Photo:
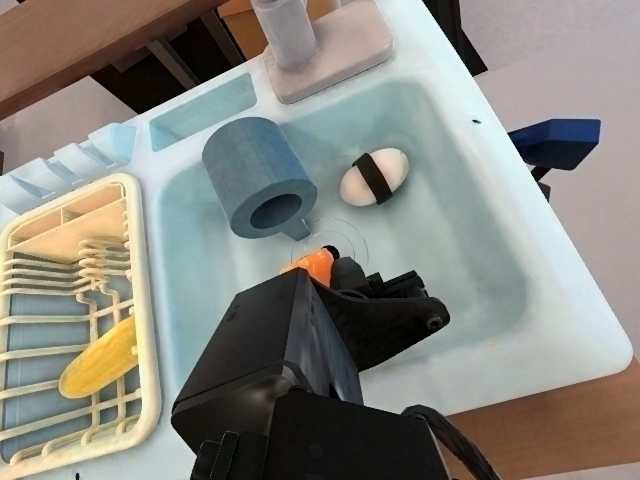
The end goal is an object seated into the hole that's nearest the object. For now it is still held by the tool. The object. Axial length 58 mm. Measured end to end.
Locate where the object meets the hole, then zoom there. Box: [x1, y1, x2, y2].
[230, 180, 360, 310]
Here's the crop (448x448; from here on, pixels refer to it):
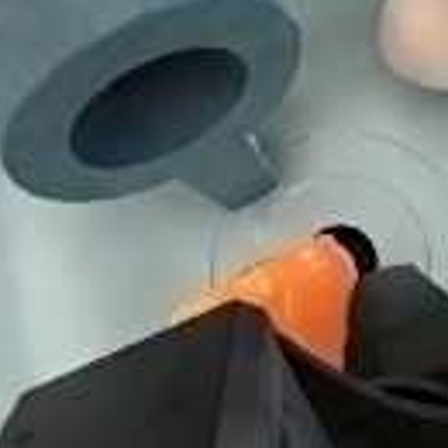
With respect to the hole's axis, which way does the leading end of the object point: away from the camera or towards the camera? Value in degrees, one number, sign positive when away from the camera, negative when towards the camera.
-16.1
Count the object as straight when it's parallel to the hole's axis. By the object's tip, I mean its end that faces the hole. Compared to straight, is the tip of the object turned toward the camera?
Yes
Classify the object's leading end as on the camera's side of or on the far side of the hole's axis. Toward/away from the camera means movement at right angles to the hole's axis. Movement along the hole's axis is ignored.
Camera's side
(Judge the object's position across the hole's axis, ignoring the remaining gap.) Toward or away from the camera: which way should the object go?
Away from the camera
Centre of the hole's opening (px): (160, 111)
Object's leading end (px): (248, 270)
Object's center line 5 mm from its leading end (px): (261, 297)
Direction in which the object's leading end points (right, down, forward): [-0.47, -0.88, 0.07]
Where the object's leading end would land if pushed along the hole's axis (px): (161, 104)
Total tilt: 16.1 degrees
